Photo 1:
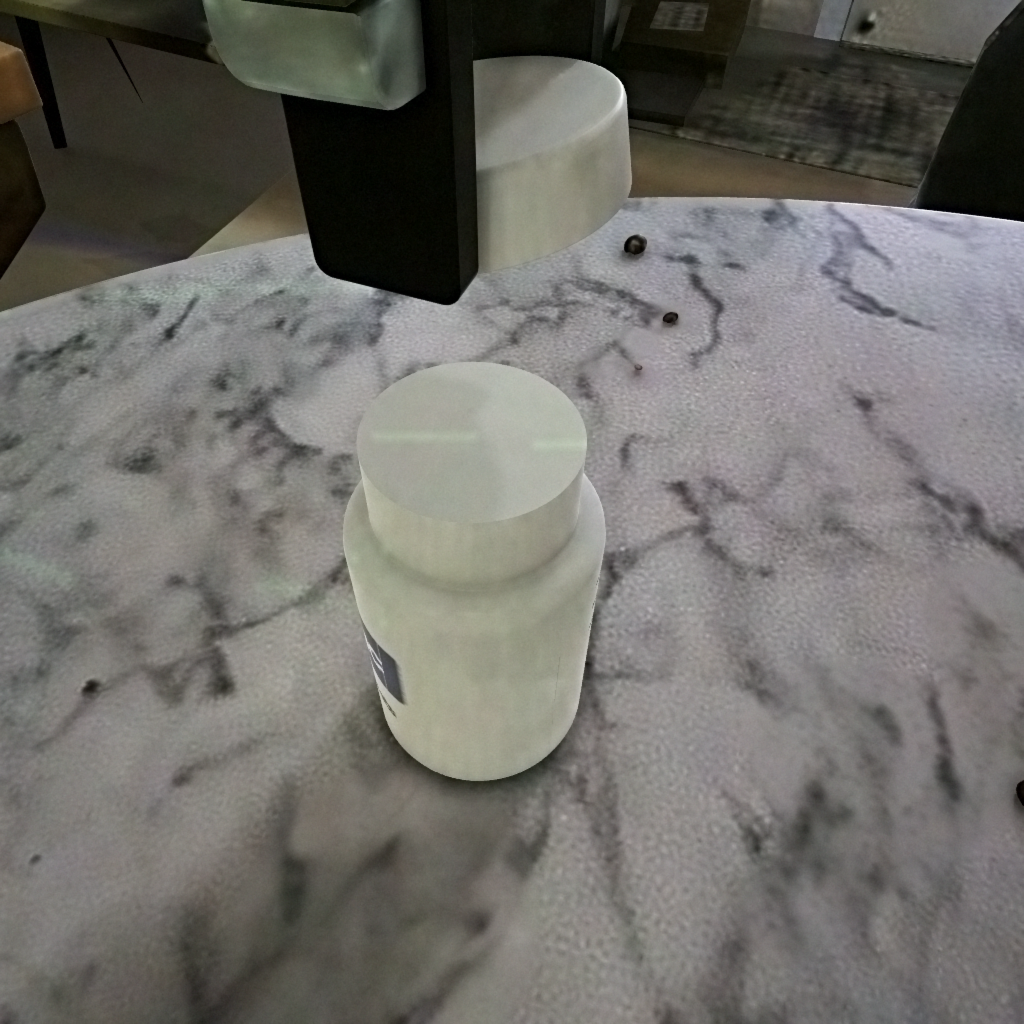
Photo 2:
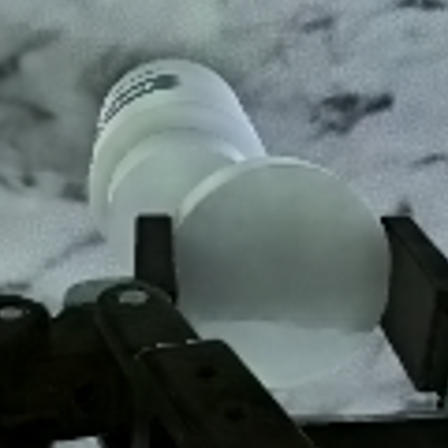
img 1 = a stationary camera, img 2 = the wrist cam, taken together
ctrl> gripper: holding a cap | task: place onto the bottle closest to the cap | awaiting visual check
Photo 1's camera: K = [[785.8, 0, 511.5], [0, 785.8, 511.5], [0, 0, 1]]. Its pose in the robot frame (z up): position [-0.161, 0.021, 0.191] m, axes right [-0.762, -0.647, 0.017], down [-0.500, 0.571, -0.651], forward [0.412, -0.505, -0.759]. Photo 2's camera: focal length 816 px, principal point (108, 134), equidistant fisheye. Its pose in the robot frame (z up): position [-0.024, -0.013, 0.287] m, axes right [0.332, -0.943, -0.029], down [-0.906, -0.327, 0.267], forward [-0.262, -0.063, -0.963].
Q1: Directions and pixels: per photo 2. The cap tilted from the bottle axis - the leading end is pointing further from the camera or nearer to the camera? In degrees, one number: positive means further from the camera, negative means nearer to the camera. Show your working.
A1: Leading end at (270, 264)
10 mm back along its center line: (278, 277)
If it were straight, that would be at (277, 285)
The difference has a component of 7.4 px nearer to the camera
At about 4.37 px/mm, that's 7.4 / 4.37 = 1.7 mm
Its tail end leans asin(1.7 / 10) = 10° that way, so its leading end points further from the camera
Final answer: 10
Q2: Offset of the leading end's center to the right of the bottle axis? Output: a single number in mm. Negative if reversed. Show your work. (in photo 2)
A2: Leading end at (270, 264), bottle at (186, 224)
Gap along the axis ≈ 34.7 mm
Pushed straight on, it lands at (248, 207)
Its miss has a component of 64.3 px to the right
Scale that way ≈ 3.96 px/mm
Offset = 64.3 / 3.96 = 16.2 mm
Final answer: 16.2
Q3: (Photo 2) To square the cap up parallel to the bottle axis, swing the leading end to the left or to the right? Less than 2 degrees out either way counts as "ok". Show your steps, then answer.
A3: Leading end at (270, 264)
10 mm back along its center line: (278, 277)
If it were straight, that would be at (277, 285)
The difference has a component of 2.6 px to the right
At about 4.95 px/mm, that's 2.6 / 4.95 = 0.5 mm
Its tail end leans asin(0.5 / 10) = 3° that way, so its leading end points to the left
Final answer: Right
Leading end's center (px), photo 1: (480, 201)
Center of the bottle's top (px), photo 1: (472, 434)
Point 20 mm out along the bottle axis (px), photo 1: (470, 341)
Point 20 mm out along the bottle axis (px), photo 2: (191, 256)
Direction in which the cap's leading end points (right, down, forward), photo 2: [0.03, -0.09, 1.00]
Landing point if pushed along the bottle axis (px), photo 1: (483, 375)
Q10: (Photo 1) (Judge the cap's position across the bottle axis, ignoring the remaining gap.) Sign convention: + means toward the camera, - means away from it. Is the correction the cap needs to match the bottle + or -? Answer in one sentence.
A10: The correction is +.
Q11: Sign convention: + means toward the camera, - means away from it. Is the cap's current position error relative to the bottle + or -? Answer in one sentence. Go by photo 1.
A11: The error is -.
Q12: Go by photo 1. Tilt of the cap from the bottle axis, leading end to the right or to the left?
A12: Right
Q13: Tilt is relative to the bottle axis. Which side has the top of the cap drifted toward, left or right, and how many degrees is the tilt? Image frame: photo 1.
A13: Left, 9°
